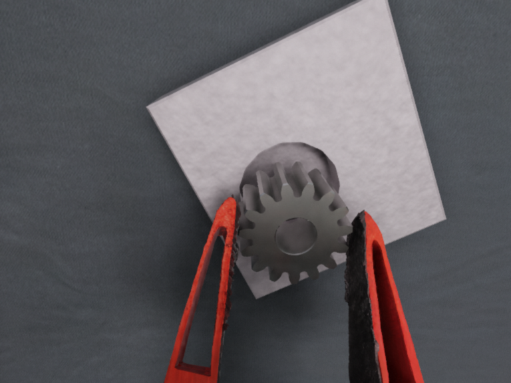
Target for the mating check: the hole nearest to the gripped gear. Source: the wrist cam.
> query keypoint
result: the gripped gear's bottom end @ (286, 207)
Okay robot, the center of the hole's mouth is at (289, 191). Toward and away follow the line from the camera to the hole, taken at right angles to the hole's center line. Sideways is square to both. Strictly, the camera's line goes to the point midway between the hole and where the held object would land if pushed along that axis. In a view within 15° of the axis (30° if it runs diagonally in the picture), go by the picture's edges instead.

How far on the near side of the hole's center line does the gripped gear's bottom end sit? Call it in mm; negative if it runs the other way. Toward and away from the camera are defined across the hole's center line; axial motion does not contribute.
-3.0
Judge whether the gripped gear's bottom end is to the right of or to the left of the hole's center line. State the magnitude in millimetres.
left, 4.1 mm
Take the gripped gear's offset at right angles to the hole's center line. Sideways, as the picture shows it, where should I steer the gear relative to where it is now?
Further right
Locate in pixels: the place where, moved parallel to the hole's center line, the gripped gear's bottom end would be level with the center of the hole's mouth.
(283, 200)
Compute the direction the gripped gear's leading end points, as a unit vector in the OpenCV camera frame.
[-0.05, -0.38, 0.92]
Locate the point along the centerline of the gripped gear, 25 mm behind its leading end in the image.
(295, 236)
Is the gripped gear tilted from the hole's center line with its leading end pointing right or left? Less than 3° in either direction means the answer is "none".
none
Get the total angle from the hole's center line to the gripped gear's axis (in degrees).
1°
